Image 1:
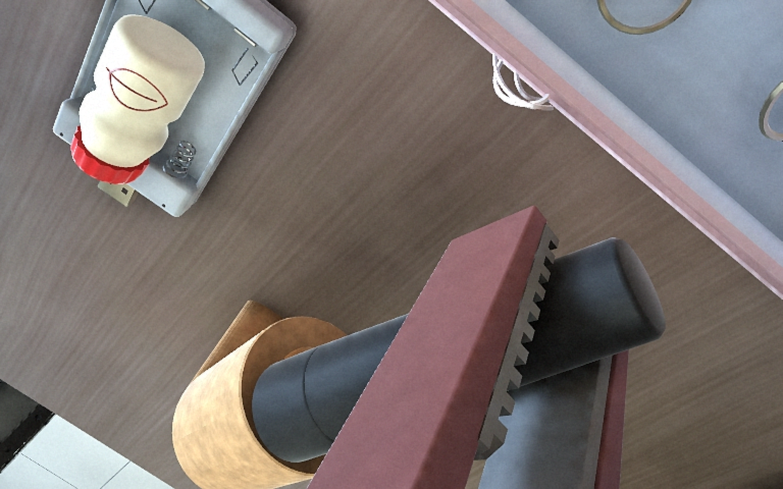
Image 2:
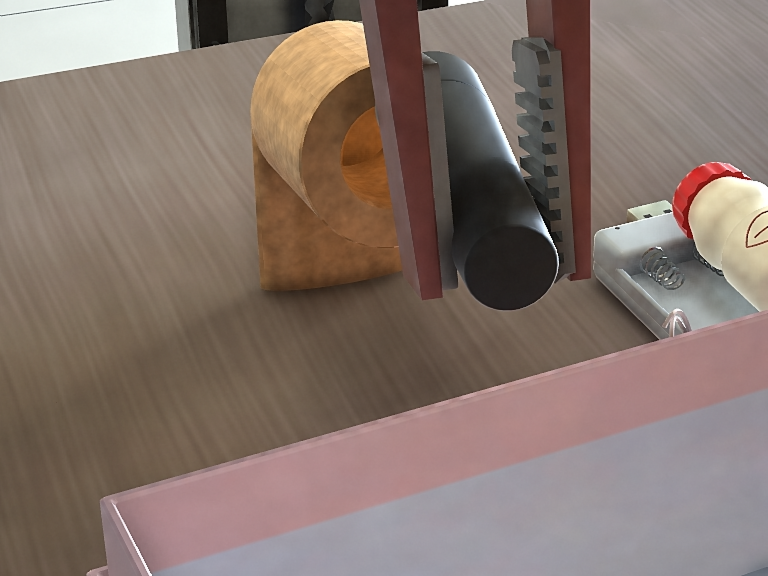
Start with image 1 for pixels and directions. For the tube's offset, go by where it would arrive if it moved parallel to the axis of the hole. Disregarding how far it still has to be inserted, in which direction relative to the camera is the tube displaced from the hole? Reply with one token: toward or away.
toward
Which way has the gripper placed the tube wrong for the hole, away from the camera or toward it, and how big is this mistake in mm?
Toward the camera, 14.4 mm.
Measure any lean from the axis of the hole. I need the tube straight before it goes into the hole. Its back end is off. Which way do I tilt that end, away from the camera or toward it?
Toward the camera.
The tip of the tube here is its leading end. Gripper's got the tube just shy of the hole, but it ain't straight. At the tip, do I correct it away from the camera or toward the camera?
Away
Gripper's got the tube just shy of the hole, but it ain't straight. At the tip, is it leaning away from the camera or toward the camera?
Toward
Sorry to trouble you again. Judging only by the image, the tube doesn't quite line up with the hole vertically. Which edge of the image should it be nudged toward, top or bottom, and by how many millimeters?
Top, 2.0 mm
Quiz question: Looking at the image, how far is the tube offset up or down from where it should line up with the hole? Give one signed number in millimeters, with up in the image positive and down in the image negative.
-2.0 mm
